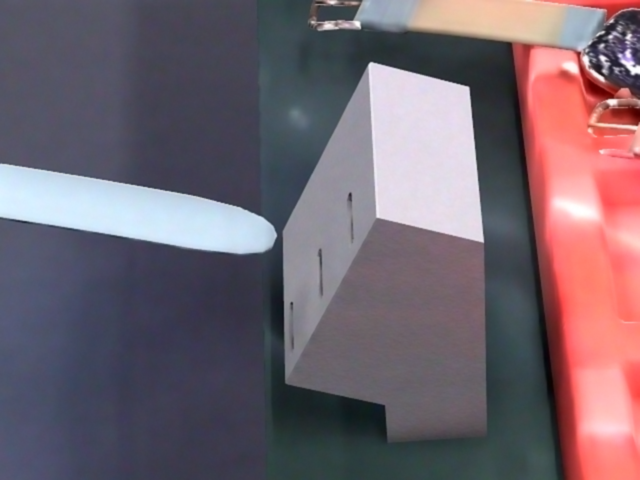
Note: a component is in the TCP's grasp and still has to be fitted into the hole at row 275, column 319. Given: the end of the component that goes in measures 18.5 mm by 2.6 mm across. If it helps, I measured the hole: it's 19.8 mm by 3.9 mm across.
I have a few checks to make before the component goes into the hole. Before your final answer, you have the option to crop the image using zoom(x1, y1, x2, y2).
zoom(50, 120, 370, 440)
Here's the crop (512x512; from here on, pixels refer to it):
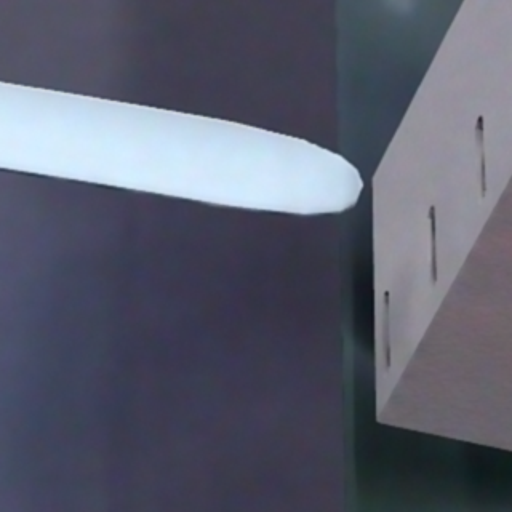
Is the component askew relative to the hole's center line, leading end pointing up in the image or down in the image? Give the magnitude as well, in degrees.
Up, 3°
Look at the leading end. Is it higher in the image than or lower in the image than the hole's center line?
Higher
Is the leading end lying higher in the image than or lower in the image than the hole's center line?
Higher
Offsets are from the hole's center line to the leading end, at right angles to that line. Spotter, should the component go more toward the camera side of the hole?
Yes
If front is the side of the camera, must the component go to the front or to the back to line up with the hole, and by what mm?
To the front, 7.4 mm.
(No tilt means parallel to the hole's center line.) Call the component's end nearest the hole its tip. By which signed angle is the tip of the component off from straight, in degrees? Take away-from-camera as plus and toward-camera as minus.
-3°
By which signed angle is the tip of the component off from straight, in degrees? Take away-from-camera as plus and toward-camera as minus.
-3°
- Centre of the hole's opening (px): (431, 249)
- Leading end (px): (361, 188)
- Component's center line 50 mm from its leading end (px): (84, 141)
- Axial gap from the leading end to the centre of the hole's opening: 13.0 mm
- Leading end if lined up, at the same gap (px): (361, 233)
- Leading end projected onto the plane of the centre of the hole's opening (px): (430, 204)
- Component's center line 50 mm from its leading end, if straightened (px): (89, 126)
